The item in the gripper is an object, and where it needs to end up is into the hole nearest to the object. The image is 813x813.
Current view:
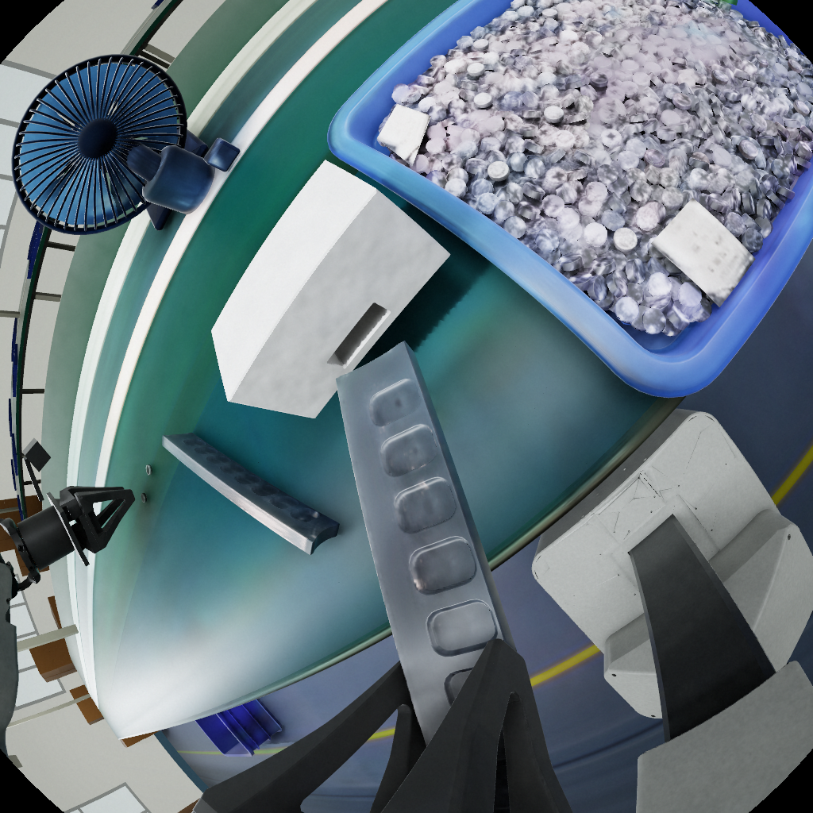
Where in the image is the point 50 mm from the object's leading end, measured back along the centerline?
[404, 475]

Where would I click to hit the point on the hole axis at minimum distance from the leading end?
[379, 366]

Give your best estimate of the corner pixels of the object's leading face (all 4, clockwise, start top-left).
[334, 378], [404, 339], [414, 352], [347, 388]

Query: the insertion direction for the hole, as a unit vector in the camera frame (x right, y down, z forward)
[-0.49, -0.70, 0.52]

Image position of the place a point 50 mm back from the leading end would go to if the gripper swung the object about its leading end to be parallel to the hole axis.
[439, 458]

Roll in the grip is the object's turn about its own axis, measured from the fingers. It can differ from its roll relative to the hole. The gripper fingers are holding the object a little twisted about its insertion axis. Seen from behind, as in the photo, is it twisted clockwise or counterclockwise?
Clockwise

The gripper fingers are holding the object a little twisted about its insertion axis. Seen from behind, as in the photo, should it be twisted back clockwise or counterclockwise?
Counterclockwise

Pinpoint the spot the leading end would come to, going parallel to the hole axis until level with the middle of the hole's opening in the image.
[353, 335]

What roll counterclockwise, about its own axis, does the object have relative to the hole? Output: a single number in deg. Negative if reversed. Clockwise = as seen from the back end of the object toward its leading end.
-15

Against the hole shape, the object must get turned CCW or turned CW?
CCW

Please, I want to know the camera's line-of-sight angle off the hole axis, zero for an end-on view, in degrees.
46°

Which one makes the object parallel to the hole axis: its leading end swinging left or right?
left

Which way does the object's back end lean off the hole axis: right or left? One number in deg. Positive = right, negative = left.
-15

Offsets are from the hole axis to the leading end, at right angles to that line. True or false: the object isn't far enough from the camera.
True

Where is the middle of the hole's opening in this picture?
[358, 337]

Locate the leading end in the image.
[374, 365]
